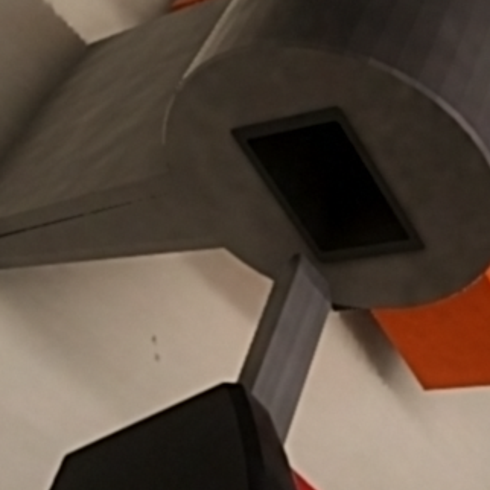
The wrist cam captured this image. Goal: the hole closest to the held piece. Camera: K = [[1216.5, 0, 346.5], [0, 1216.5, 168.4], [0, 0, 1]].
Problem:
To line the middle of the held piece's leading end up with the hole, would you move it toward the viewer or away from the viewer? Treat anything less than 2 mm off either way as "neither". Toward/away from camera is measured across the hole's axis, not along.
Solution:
neither
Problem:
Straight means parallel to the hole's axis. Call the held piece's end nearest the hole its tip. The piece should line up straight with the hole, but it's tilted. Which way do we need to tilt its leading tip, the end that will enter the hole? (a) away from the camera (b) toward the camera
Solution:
a
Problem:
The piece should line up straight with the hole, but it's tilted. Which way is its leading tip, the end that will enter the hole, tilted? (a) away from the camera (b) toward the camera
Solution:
b
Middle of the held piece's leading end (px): [312, 267]
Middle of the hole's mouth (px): [328, 190]
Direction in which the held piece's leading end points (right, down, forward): [0.27, -0.75, 0.60]
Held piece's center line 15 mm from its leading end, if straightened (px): [268, 365]
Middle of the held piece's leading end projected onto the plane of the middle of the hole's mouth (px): [343, 198]
